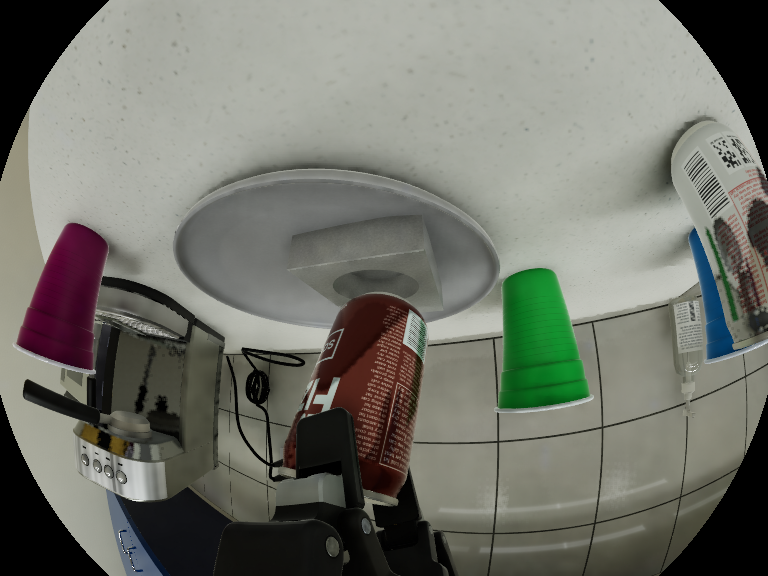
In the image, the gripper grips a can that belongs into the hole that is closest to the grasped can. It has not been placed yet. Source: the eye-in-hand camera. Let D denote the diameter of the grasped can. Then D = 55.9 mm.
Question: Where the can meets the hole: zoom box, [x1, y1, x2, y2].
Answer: [260, 230, 500, 470]
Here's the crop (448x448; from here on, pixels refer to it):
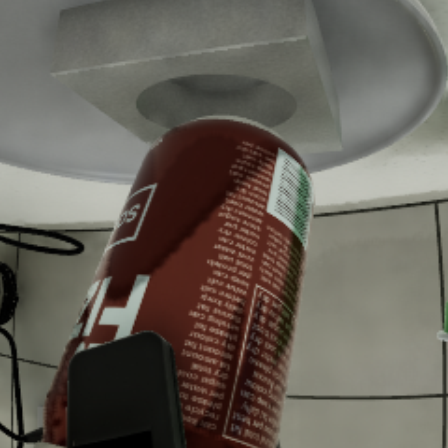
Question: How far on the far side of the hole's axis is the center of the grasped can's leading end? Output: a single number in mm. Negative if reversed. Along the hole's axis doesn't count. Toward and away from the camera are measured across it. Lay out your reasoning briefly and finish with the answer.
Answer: Leading end at (233, 164), hole at (216, 109)
Gap along the axis ≈ 21.8 mm
Pushed straight in, it lands at (234, 103)
Its miss has a component of 5.6 px toward the camera
Scale that way ≈ 1.07 px/mm
Offset = 5.6 / 1.07 = 5.2 mm
Final answer: -5.2
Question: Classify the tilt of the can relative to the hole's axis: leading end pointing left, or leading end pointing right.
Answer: right
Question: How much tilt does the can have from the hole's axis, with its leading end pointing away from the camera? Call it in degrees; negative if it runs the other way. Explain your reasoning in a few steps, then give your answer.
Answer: If it were straight, the can would be seen about 74° from end-on
It's seen about 49° from end-on
Its rear end leans 74 - 49 = 25° toward the camera, so its leading end points away from the camera
Final answer: 25
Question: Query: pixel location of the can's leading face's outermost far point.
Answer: (226, 204)
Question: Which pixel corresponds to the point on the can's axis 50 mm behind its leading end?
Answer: (197, 297)
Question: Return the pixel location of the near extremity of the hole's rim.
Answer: (215, 74)
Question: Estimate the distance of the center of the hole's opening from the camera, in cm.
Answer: 18.2 cm
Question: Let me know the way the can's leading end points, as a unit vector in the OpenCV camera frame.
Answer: [0.20, -0.66, 0.73]
